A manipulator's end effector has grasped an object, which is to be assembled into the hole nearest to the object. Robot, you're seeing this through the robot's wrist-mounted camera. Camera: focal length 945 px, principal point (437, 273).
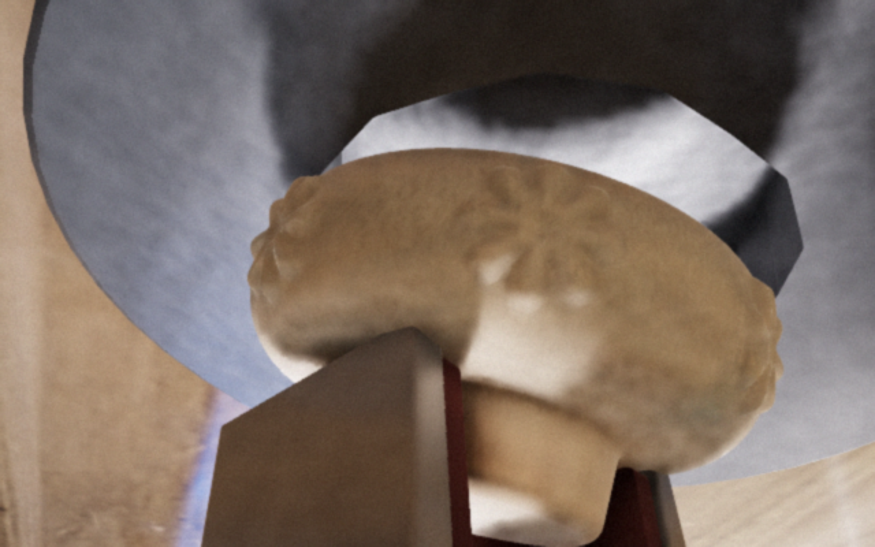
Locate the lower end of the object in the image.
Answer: (520, 258)
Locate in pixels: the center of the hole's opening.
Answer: (546, 262)
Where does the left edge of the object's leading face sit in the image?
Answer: (310, 218)
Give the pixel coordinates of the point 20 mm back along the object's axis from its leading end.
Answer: (479, 441)
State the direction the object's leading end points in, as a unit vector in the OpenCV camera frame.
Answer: [0.23, -0.90, 0.38]
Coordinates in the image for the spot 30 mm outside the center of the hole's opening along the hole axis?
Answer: (533, 494)
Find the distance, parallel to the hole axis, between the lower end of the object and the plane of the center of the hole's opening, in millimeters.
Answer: 9 mm
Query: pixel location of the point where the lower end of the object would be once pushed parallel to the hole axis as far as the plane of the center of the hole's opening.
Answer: (525, 198)
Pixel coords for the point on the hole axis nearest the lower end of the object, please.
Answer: (543, 320)
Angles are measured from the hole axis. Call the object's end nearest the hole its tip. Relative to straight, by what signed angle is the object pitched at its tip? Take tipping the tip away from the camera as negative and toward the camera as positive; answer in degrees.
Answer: +15°
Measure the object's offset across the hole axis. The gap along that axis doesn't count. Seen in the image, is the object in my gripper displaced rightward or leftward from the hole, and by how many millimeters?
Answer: Leftward, 3 mm
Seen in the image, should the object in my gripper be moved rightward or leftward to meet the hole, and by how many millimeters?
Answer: Rightward, 3 mm
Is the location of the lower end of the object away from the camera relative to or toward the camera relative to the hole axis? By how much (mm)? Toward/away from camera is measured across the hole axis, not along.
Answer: Toward, 11 mm
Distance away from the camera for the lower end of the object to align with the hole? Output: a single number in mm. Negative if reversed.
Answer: +11
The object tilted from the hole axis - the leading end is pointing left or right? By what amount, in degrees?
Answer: Right, 8 deg
